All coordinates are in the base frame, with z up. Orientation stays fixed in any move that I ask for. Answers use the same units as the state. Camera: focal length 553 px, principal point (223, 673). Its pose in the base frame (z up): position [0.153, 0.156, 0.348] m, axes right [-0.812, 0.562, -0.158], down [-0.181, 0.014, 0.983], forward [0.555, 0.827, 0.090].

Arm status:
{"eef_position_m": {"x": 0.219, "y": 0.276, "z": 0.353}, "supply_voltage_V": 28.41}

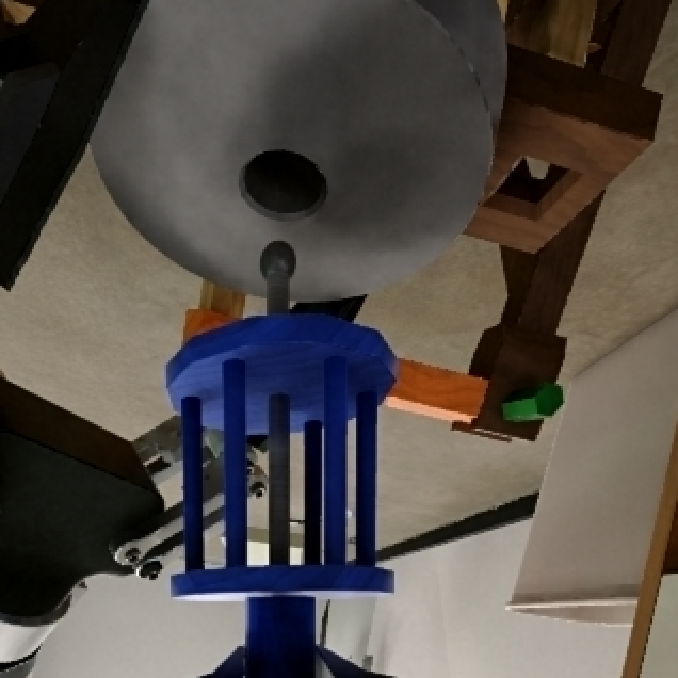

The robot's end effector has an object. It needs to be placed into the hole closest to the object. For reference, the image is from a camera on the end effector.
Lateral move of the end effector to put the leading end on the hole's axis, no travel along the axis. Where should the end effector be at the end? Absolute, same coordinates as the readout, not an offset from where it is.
{"x": 0.217, "y": 0.272, "z": 0.353}
